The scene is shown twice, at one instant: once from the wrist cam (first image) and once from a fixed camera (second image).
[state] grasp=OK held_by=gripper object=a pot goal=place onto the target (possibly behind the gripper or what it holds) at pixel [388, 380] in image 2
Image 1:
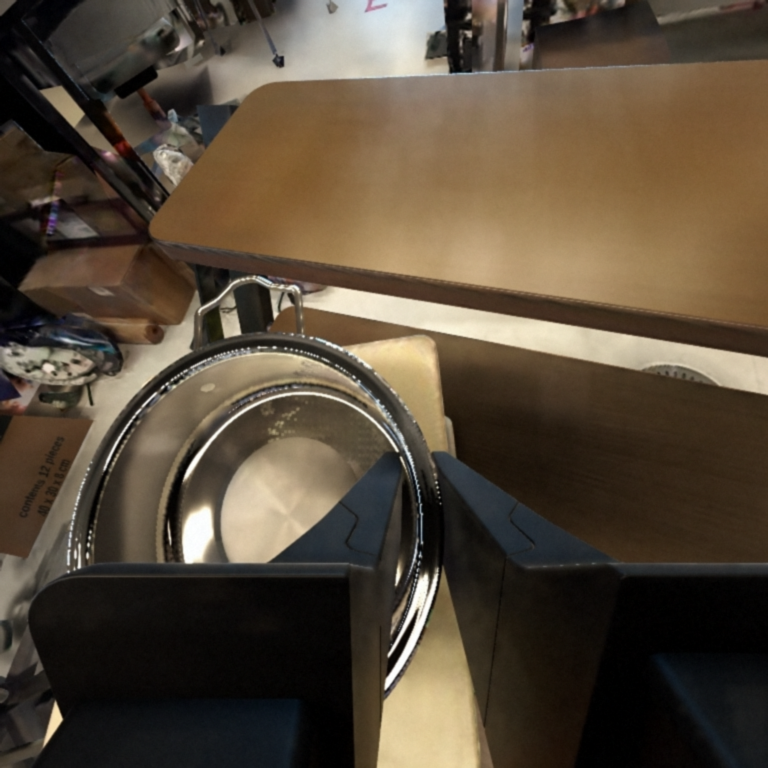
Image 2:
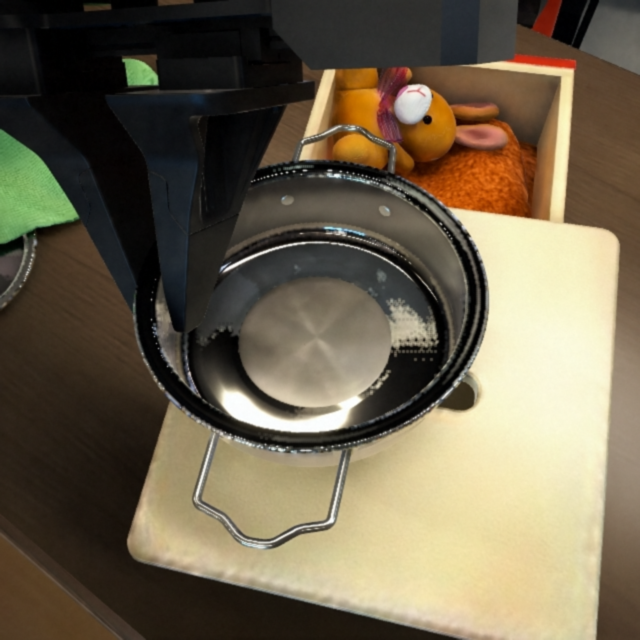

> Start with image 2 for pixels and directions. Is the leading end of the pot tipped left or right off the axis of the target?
Left
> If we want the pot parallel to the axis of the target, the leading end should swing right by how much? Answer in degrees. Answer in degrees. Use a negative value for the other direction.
3
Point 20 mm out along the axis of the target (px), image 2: (389, 361)
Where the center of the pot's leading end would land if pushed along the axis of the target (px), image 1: (319, 522)
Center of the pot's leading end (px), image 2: (314, 339)
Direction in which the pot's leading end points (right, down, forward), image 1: [0.21, 0.26, 0.94]
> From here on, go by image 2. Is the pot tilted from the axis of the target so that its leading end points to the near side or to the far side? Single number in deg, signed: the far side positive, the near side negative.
-10
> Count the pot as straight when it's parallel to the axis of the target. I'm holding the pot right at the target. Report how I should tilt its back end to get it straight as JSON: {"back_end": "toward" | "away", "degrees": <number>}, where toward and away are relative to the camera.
{"back_end": "toward", "degrees": 10}
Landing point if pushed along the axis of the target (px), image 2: (320, 364)
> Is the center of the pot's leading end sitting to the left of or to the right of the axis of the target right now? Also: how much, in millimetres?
23.1 mm left
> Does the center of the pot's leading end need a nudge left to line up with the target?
No
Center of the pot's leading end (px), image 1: (291, 514)
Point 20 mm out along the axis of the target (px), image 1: (230, 516)
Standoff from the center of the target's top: 24.3 mm
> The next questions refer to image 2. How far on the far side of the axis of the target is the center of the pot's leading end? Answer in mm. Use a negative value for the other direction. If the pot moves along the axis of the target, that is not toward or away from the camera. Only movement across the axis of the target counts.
8.3
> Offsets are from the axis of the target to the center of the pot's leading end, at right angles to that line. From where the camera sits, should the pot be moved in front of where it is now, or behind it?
in front
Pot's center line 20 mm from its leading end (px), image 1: (258, 518)
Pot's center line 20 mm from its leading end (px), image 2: (311, 304)
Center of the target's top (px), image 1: (259, 522)
